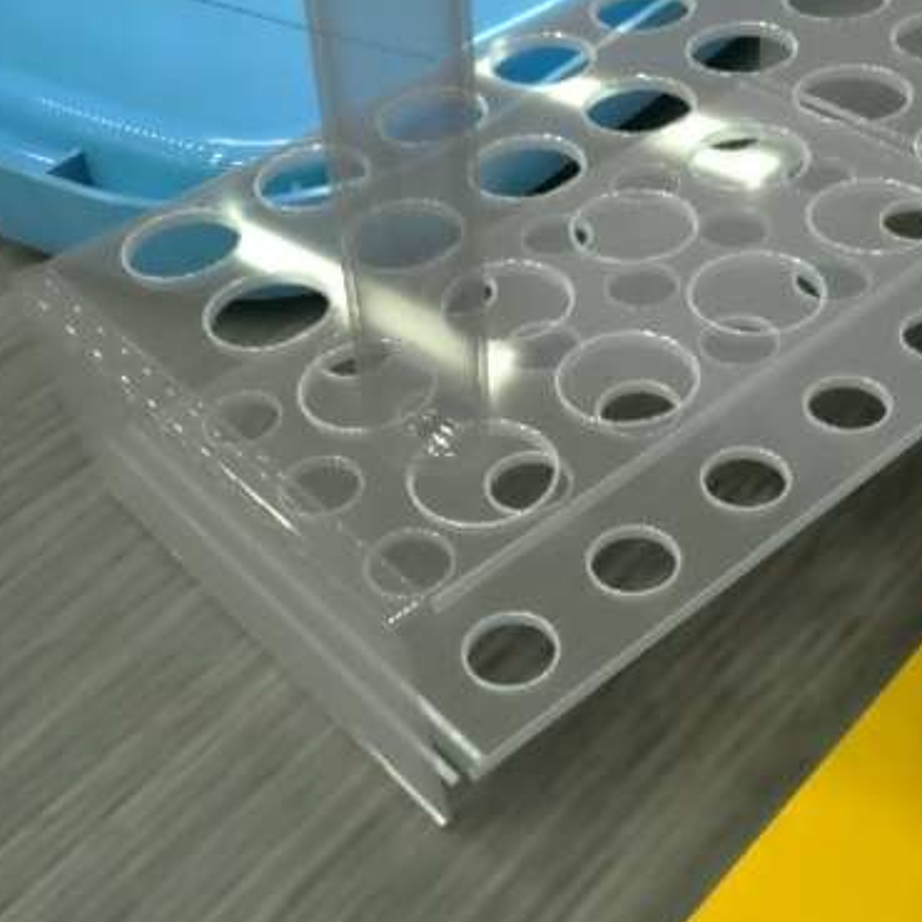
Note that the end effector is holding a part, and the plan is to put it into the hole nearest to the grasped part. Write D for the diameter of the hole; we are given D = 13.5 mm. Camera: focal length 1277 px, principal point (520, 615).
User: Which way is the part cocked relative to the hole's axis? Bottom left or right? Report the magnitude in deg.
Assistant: Left, 4 degrees

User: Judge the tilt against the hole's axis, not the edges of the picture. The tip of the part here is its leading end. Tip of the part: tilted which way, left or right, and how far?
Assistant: 4° to the left

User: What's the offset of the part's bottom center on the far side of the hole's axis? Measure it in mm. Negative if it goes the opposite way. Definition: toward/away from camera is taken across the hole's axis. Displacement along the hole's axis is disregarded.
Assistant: +1

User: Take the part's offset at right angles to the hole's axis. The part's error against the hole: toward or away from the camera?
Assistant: Away

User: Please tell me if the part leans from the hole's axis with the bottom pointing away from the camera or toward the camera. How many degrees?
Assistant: Toward, 3 degrees

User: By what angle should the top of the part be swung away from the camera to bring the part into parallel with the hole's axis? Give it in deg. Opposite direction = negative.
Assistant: -3

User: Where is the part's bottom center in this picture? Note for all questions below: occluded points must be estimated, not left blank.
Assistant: (431, 461)

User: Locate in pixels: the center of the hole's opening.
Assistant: (482, 469)

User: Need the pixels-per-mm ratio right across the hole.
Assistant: 10.6

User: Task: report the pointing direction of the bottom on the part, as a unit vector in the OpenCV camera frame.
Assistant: [0.02, 0.69, 0.73]

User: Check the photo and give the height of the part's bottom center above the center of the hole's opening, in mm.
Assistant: 1 mm

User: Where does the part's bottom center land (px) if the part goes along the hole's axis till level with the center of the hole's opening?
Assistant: (433, 469)
